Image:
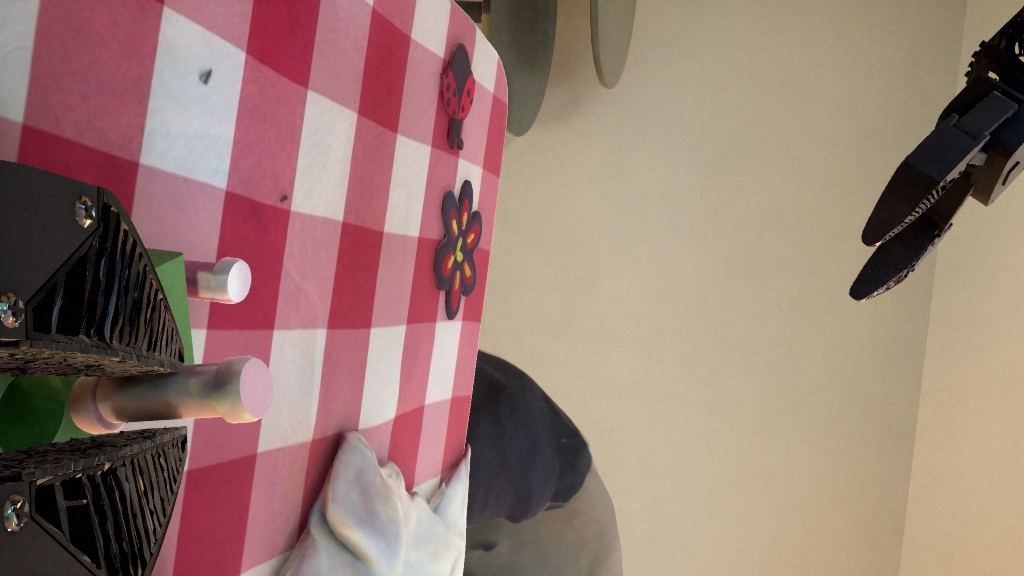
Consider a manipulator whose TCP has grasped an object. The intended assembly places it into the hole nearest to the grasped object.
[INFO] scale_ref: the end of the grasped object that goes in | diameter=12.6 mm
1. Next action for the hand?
Swing the object's tail end 12° down in the image and 6° away from the camera, pivoting on its leading end. Move the object 3.9 mm down in the image and 10.6 mm towards the camera. Then slide it straight in.
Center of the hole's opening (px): (31, 413)
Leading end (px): (89, 403)
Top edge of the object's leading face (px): (92, 372)
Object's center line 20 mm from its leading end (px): (171, 396)
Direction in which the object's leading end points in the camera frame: [-0.95, 0.10, 0.31]
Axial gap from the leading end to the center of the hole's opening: 3.8 mm
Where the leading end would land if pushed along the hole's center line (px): (73, 400)
